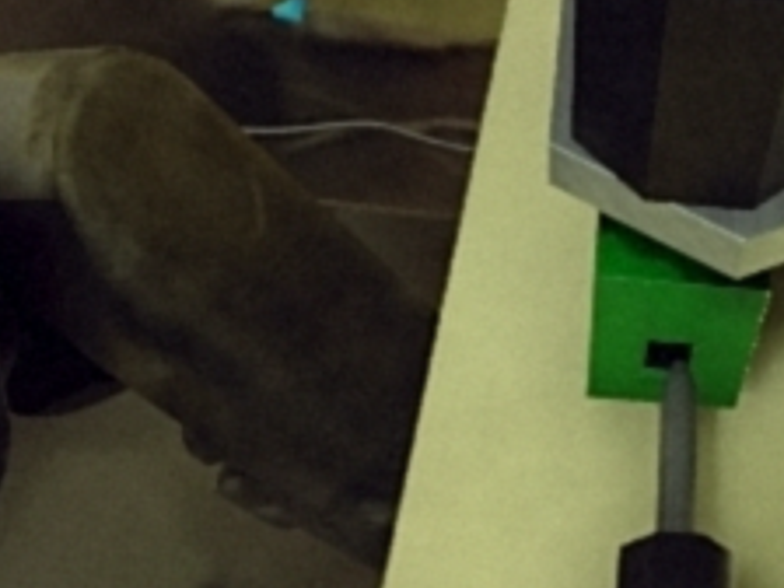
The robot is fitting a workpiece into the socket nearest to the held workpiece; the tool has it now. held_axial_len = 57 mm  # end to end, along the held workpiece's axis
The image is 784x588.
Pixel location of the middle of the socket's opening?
(668, 359)
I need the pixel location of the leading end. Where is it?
(679, 363)
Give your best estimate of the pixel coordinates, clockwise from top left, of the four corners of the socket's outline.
(647, 342), (693, 345), (688, 375), (644, 372)
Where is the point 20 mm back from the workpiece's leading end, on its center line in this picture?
(676, 493)
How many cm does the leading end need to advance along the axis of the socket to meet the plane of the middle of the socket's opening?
0.3 cm
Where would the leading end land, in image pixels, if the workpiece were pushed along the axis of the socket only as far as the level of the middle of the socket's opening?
(680, 347)
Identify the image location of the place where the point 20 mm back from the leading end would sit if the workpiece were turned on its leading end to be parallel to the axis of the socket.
(675, 492)
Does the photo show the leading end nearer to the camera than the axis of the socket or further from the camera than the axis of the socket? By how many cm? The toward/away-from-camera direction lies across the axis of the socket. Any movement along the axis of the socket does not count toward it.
0.3 cm nearer
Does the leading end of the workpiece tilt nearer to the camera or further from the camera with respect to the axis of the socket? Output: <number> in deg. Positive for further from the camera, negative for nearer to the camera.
0
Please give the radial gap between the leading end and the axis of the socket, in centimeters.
0.3
